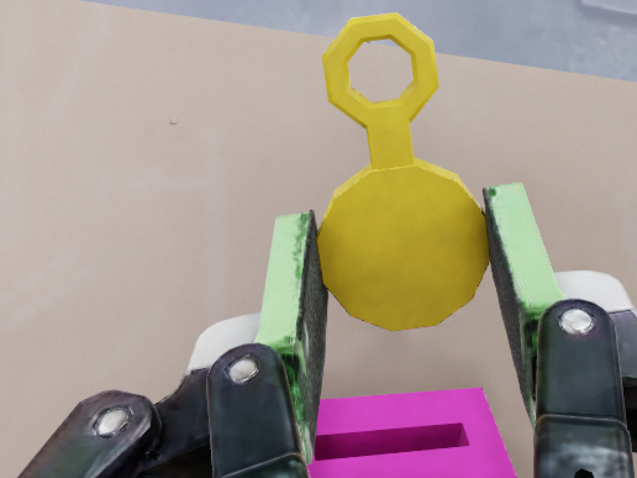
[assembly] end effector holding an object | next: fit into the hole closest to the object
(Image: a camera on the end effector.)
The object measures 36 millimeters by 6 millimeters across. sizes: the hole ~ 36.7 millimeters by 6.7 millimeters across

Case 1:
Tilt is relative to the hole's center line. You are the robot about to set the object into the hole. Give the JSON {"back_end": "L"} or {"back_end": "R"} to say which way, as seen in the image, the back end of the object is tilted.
{"back_end": "L"}
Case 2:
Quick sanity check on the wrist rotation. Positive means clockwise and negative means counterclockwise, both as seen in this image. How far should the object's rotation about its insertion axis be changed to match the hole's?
-10°
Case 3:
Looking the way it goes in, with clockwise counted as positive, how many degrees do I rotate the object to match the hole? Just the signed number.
-10
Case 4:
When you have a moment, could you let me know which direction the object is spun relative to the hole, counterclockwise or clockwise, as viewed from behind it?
Clockwise
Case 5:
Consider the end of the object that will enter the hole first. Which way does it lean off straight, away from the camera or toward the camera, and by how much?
Toward the camera, 11°
